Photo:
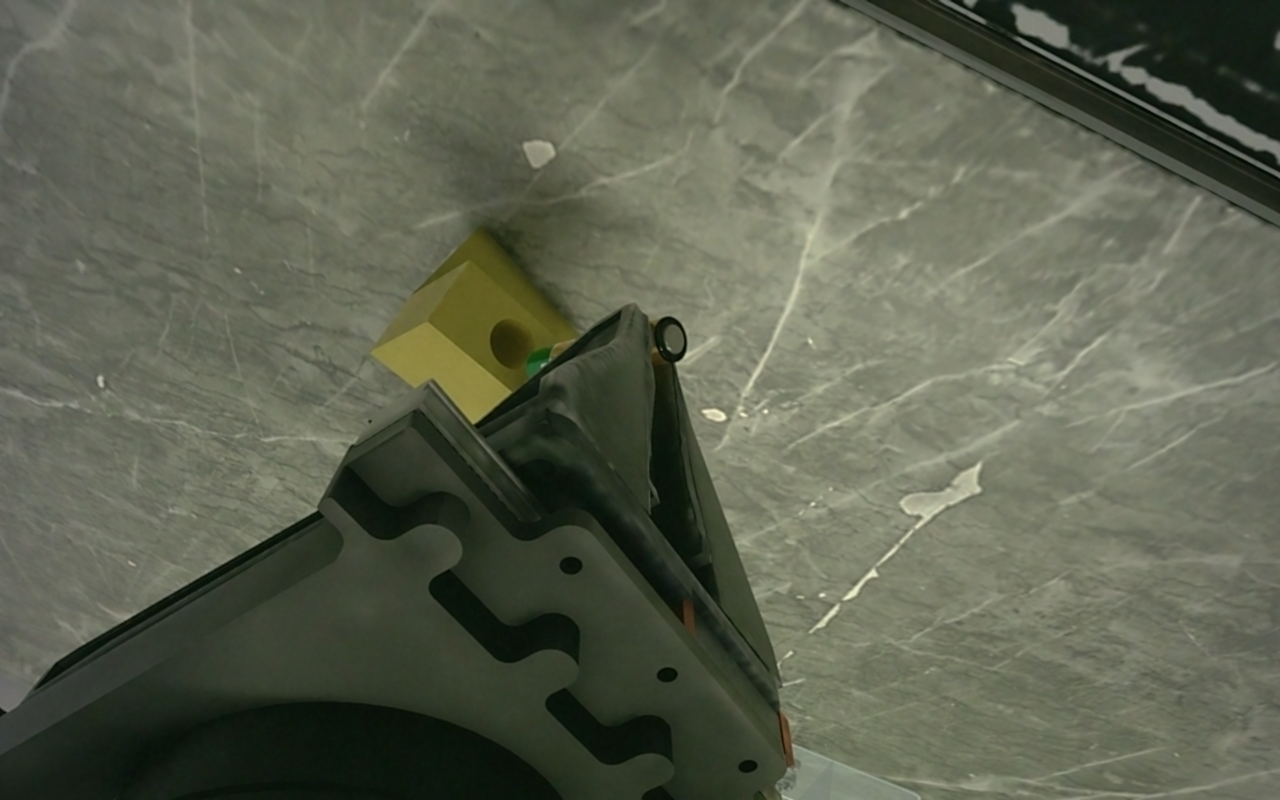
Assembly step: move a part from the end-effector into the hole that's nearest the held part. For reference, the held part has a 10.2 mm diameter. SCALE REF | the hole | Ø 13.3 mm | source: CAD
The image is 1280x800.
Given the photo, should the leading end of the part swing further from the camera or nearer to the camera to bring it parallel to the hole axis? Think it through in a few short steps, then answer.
Leading end at [538, 369]
30 mm back along its center line: [625, 349]
If it were straight, that would be at [612, 343]
The difference has a component of 11.7 px further from the camera
At about 3.37 px/mm, that's 11.7 / 3.37 = 3.5 mm
Its back end leans asin(3.5 / 30) = 7° that way, so its leading end points nearer to the camera
=> further
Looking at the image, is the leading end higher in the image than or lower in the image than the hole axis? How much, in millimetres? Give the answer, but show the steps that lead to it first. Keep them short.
Leading end at [538, 369], hole at [512, 344]
Gap along the axis ≈ 7.7 mm
Pushed straight in, it lands at [521, 375]
Its miss has a component of 32.5 px toward the bottom of the picture
Scale that way ≈ 3.91 px/mm
Offset = 32.5 / 3.91 = 8.3 mm
=> lower, 8.3 mm
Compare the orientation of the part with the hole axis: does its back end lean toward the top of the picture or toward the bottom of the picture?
down
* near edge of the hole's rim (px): [491, 351]
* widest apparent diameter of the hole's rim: 52 px
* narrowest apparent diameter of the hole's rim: 43 px
